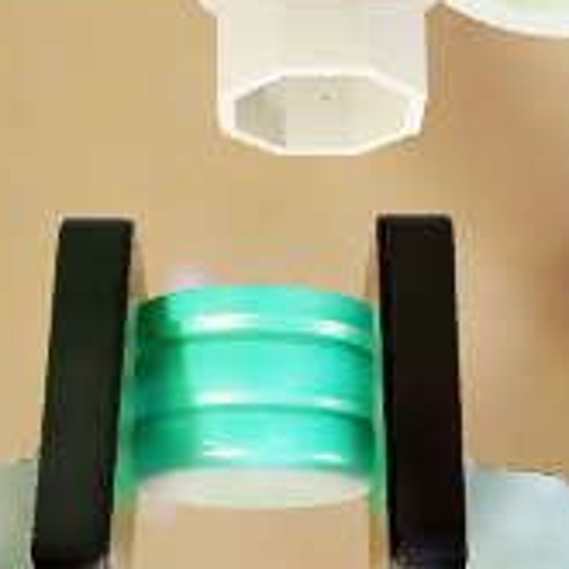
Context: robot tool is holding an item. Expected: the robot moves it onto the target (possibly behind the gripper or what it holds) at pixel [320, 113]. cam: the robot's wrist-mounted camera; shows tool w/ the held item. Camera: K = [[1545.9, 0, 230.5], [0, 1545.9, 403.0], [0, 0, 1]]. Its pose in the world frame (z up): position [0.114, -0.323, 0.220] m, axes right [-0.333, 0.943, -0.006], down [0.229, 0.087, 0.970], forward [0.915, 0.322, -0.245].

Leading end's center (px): x=253, y=322
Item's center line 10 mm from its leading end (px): x=253, y=421
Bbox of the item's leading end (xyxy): [124, 282, 383, 356]
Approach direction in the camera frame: [0.01, -0.97, 0.24]
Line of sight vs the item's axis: 73°
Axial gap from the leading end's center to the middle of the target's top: 17 mm
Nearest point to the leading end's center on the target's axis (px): x=322, y=282
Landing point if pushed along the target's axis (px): x=254, y=165
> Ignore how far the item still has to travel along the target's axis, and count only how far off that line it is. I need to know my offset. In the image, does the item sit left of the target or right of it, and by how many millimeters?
Left of it, 7 mm
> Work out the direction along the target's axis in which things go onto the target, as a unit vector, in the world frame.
[0.00, 0.00, -1.00]
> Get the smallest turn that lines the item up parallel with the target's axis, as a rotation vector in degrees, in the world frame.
[0, -1, 0]
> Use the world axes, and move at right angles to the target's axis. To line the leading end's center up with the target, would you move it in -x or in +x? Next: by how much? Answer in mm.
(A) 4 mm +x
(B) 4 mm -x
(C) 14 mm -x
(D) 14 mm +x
C
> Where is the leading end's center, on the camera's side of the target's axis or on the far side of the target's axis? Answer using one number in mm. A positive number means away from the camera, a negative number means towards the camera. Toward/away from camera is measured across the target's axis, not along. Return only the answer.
12
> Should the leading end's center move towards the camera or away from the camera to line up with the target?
Towards
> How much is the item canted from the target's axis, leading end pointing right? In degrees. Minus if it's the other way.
0
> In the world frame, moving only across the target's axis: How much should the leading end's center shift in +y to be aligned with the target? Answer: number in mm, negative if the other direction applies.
2
